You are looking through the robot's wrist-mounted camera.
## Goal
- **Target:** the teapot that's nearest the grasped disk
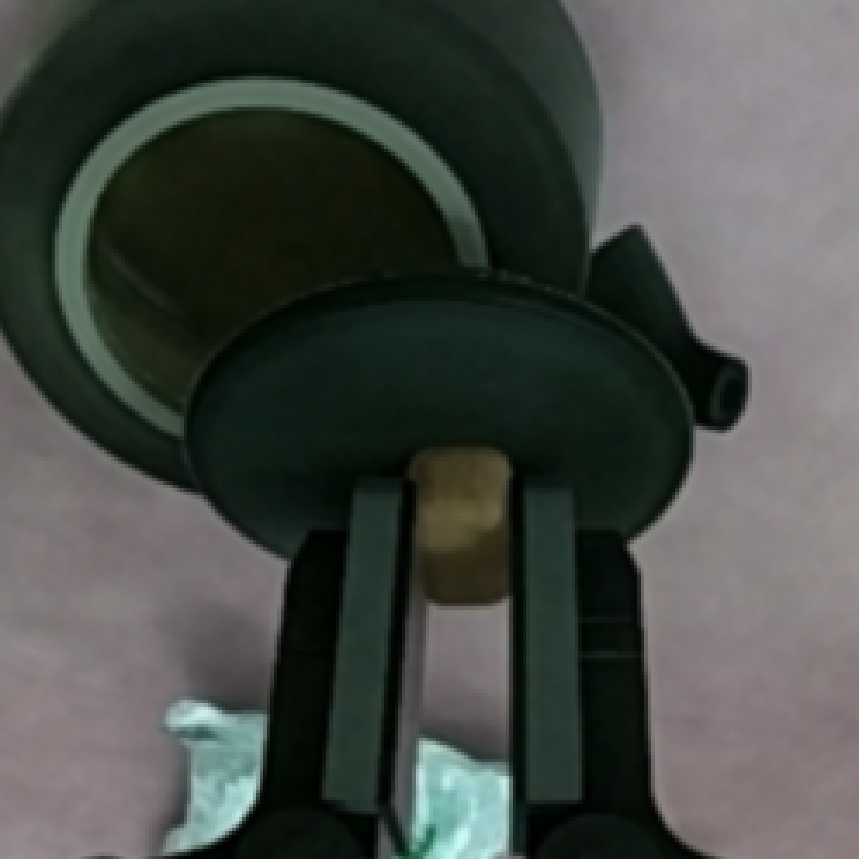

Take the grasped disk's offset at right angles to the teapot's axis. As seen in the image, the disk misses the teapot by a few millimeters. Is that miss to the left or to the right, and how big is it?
To the right, 23.2 mm
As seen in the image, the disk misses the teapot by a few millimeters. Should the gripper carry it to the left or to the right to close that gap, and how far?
To the left, 23.2 mm
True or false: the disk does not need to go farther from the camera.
True
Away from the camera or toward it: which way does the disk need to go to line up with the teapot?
toward
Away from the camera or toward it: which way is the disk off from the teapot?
away
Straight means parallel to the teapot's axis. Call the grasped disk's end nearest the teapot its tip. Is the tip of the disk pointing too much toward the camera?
Yes
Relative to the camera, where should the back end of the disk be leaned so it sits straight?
Toward the camera
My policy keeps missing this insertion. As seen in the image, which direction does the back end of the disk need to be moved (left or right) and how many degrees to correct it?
Left, 2 degrees
